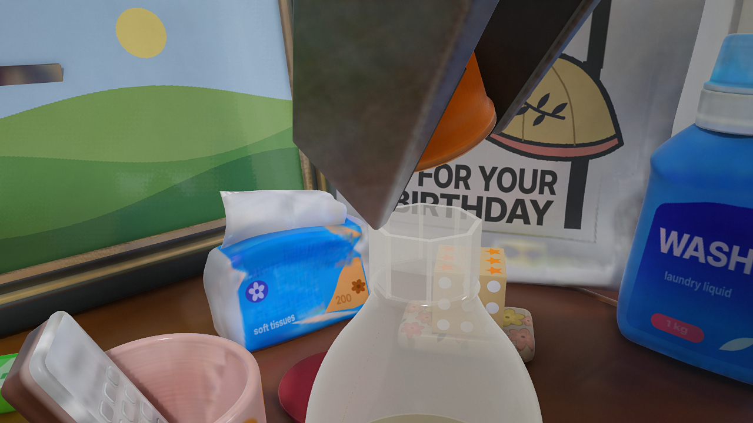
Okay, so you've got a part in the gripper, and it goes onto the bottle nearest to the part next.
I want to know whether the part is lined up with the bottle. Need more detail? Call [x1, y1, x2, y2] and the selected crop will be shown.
[230, 90, 470, 330]
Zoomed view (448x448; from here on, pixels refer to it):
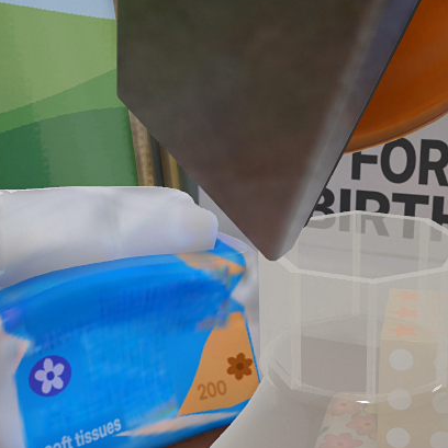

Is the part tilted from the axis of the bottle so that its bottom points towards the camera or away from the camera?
away

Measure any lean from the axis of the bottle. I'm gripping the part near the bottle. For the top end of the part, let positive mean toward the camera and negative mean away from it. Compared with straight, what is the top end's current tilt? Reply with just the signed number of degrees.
14.5

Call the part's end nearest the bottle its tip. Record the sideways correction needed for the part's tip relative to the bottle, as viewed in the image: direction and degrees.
Left, 18.0°

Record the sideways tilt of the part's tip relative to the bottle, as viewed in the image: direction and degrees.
Right, 18.0°

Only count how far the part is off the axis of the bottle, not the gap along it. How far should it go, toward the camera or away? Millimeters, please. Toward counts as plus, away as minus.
-1.0 mm

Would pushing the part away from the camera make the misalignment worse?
No

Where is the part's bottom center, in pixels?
(365, 87)

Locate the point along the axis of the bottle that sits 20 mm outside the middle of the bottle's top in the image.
(368, 96)

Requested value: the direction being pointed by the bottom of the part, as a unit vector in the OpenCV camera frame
[0.34, 0.80, 0.50]

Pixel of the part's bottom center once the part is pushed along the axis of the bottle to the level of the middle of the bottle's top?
(361, 244)

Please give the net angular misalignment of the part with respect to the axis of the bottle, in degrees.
23.0 degrees
